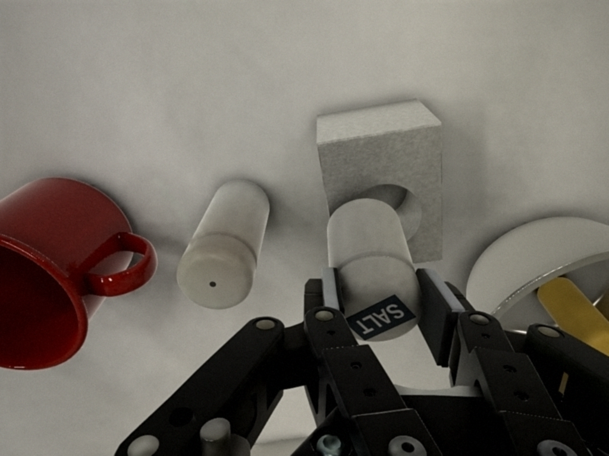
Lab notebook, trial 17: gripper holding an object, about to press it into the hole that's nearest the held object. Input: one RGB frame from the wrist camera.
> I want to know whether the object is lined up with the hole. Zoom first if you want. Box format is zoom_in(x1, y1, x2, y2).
zoom_in(260, 140, 460, 340)
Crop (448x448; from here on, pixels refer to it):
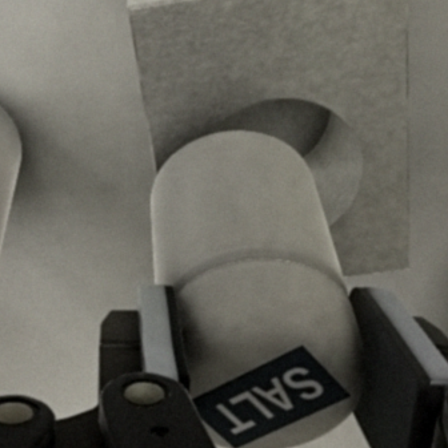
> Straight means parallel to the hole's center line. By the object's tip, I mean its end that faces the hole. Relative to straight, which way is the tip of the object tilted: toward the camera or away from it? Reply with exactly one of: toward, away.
toward
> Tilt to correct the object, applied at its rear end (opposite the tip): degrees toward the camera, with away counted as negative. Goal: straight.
8°
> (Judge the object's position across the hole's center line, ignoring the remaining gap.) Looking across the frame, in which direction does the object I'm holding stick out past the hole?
To the left.
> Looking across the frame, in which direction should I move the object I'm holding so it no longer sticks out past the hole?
To the right.
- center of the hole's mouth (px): [277, 174]
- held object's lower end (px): [230, 193]
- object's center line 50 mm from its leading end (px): [258, 356]
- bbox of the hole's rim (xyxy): [194, 97, 362, 245]
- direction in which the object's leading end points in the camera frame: [0.01, -0.61, 0.79]
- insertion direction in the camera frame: [0.03, -0.49, 0.87]
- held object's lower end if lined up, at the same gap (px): [280, 183]
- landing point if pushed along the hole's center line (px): [229, 184]
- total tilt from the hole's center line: 8°
